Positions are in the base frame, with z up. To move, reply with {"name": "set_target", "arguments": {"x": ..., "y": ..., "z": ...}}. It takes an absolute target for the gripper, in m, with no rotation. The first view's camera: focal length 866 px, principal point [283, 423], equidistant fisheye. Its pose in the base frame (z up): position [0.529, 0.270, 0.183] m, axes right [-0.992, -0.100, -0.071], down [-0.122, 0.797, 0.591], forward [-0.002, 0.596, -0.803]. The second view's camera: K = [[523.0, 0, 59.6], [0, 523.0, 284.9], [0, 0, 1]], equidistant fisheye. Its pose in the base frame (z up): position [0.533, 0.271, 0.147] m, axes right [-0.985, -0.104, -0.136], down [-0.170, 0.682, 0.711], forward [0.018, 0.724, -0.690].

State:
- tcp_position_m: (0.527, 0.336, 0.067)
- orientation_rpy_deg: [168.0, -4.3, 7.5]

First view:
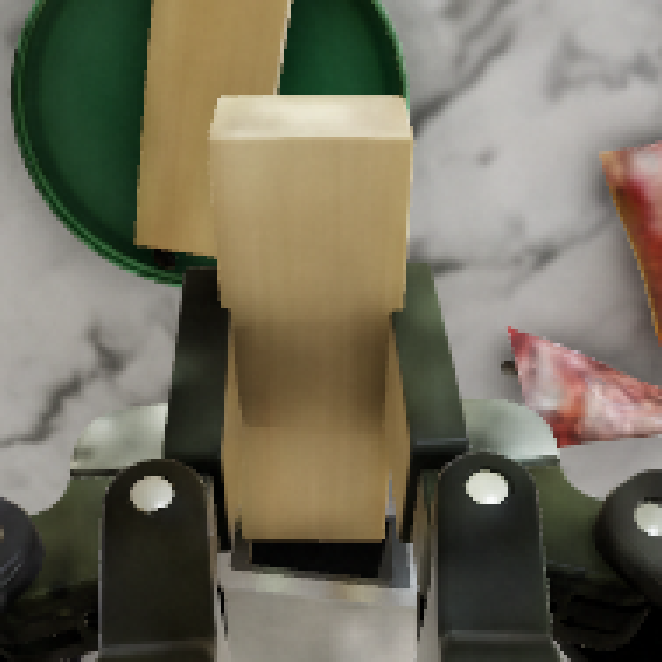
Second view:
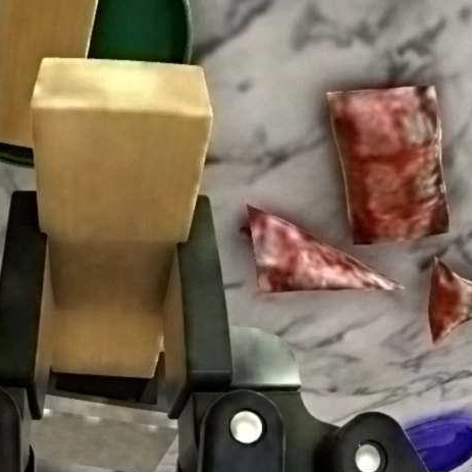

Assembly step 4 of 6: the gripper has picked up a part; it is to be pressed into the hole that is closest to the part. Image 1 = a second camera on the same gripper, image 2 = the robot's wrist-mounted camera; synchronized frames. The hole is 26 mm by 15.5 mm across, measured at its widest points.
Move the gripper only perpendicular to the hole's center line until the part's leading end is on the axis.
{"name": "set_target", "arguments": {"x": 0.525, "y": 0.336, "z": 0.070}}
